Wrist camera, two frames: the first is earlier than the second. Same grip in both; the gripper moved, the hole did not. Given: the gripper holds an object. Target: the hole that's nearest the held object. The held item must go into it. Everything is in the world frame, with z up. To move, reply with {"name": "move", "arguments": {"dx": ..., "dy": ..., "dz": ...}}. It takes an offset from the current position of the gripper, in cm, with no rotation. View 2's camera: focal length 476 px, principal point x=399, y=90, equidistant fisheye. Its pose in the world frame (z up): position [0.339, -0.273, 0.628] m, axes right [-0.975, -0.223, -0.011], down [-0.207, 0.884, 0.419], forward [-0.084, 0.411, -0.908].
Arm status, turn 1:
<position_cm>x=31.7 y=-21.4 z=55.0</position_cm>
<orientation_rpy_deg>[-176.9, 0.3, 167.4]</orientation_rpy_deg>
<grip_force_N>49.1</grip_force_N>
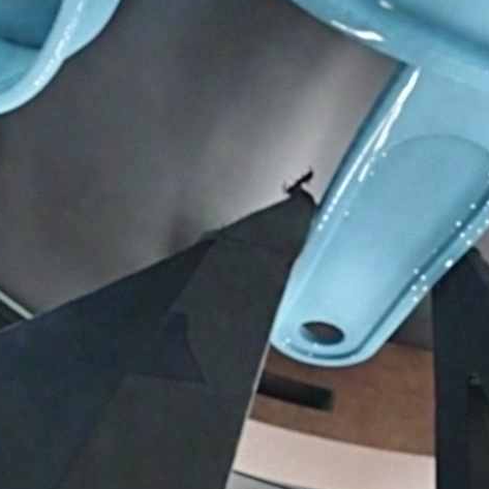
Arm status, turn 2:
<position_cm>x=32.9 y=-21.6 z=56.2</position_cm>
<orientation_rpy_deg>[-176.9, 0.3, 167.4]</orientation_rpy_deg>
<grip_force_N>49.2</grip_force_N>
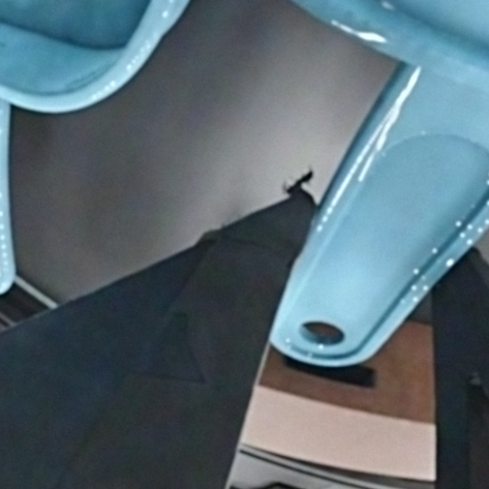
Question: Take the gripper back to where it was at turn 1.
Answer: {"name": "move", "arguments": {"dx": -1.2, "dy": 0.2, "dz": -1.2}}
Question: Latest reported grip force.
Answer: 49.2 N
